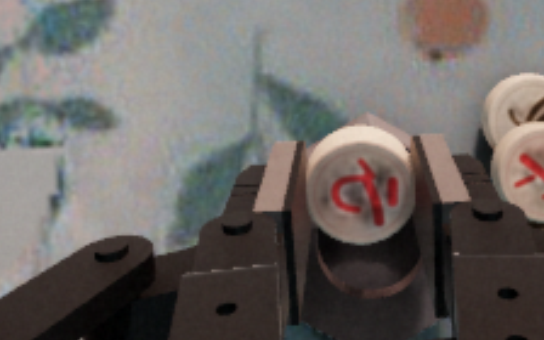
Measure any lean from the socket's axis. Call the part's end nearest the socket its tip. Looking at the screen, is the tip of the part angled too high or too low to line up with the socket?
Too high
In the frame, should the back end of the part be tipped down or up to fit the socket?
up
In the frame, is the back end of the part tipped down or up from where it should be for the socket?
down
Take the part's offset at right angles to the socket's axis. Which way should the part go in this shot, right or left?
It should go right.
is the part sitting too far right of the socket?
no
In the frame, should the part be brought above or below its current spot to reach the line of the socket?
Below
